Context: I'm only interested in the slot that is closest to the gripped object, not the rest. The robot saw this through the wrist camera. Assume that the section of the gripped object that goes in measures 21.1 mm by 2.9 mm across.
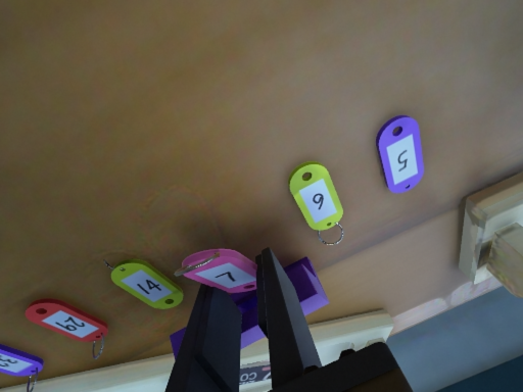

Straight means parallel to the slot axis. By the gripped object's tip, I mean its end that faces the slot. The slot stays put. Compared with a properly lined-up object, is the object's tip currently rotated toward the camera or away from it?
The tip is rotated 3° toward the camera.
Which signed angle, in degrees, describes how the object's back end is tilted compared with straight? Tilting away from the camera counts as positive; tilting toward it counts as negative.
+3°
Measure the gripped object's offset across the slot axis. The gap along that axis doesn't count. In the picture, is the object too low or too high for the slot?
It's too high in the picture.
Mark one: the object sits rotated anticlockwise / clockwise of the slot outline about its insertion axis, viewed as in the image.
clockwise
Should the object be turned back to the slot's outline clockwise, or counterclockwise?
counterclockwise
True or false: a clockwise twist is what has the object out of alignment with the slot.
True
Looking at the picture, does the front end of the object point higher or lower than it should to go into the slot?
lower
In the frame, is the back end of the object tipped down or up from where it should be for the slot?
up
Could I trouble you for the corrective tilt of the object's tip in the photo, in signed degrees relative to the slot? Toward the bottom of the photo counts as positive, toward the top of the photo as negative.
-2°
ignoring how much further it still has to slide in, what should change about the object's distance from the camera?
make it closer
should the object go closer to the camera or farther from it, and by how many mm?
closer to the camera, 1.5 mm
